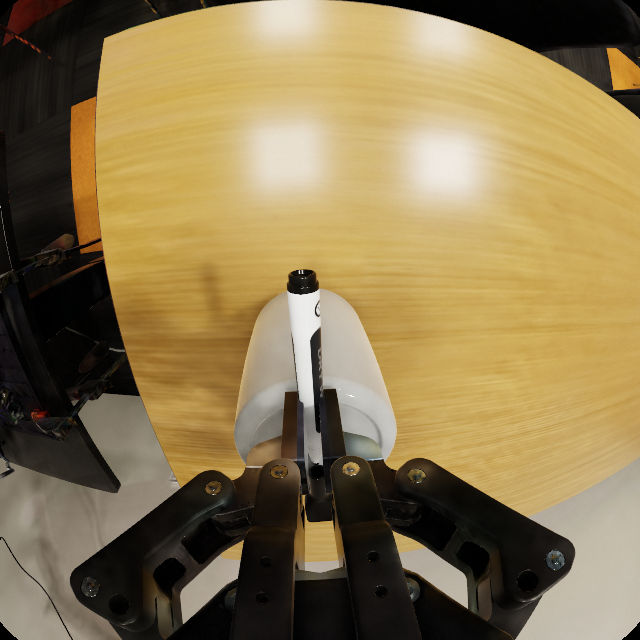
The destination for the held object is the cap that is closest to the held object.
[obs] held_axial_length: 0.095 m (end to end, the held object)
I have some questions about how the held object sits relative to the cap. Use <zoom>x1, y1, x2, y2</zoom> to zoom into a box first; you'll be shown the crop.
<zoom>260, 400, 360, 500</zoom>
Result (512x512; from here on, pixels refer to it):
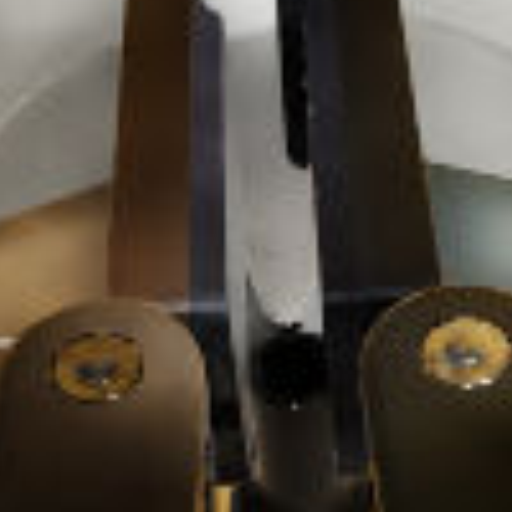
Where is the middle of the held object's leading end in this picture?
(288, 335)
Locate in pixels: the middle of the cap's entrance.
(295, 367)
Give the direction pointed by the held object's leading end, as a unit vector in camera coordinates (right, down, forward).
[0.04, 0.90, 0.44]
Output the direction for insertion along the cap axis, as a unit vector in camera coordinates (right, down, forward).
[0.05, 0.92, 0.40]
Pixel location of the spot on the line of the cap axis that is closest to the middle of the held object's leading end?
(294, 349)
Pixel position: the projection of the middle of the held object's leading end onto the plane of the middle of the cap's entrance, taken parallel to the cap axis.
(290, 352)
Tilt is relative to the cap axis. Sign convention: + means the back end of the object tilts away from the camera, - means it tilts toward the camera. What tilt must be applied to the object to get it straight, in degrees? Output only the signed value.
+2
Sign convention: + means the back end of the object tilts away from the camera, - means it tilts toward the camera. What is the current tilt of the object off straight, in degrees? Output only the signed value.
-2
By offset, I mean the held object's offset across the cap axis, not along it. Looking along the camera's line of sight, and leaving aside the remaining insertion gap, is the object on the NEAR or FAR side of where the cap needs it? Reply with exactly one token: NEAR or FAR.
FAR
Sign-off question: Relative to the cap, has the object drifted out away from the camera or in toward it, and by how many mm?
Out away from the camera, 1.9 mm
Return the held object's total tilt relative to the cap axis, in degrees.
3°
